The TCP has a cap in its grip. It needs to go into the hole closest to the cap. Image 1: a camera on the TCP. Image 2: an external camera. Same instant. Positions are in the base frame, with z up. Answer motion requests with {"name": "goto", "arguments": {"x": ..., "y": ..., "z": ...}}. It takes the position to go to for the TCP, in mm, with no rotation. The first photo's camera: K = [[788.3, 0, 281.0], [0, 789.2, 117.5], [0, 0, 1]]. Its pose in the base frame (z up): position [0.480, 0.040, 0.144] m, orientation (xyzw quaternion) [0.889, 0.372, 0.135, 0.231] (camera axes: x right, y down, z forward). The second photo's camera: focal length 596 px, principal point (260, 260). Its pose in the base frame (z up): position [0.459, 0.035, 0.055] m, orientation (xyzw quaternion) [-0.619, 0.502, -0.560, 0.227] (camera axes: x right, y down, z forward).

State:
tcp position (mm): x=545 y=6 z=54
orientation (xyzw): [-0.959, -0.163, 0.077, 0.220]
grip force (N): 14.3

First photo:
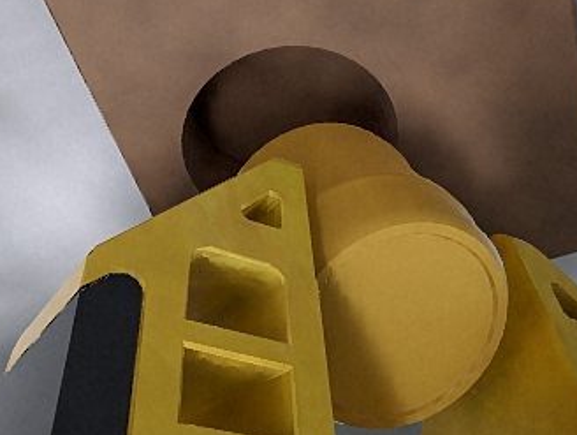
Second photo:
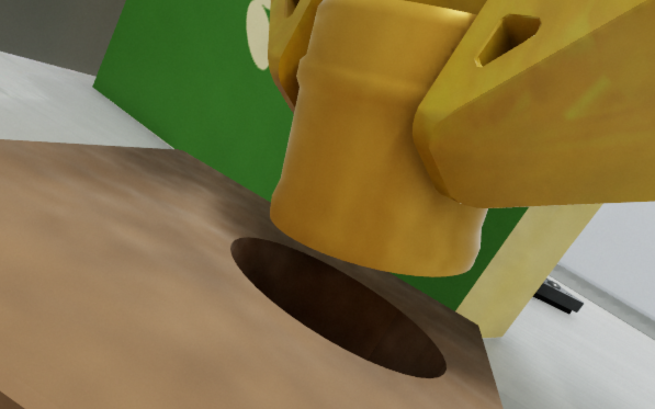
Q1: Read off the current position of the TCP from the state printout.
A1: x=545 y=6 z=54
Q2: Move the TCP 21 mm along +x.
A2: {"name": "goto", "arguments": {"x": 566, "y": 6, "z": 54}}
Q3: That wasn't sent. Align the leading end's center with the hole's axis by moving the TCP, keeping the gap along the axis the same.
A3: {"name": "goto", "arguments": {"x": 536, "y": 9, "z": 54}}
